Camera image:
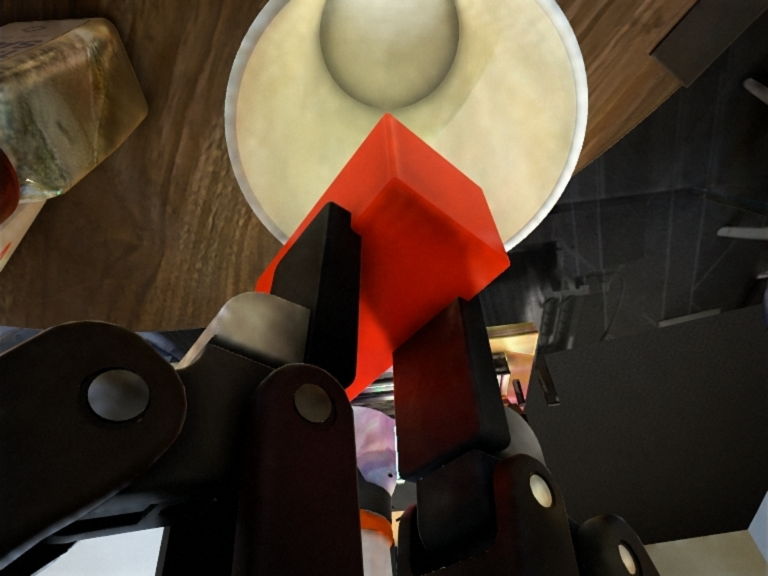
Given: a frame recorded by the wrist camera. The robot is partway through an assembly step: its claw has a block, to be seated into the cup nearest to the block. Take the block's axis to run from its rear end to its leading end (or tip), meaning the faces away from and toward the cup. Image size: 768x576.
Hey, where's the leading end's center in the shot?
(362, 237)

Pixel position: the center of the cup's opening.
(407, 154)

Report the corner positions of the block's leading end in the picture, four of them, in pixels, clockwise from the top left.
(385, 110), (485, 185), (346, 325), (255, 282)

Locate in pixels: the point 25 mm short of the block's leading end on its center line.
(363, 306)

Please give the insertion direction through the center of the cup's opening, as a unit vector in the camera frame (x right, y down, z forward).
[-0.03, -0.66, 0.75]

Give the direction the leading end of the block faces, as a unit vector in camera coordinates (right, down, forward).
[-0.04, -0.67, 0.75]

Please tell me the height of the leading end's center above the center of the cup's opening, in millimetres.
12.6 mm

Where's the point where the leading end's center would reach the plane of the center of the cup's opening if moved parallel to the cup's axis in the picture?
(362, 210)

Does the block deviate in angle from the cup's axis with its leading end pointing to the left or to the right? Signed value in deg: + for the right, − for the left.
-1

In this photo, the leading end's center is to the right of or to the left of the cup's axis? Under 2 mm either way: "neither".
Left

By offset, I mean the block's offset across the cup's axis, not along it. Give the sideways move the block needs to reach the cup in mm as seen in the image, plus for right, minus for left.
+12.5 mm

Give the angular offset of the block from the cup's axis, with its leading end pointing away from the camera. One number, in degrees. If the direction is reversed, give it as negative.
0

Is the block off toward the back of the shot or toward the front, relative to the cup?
Toward the back

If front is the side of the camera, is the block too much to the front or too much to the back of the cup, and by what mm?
Too much to the back, 15.3 mm.
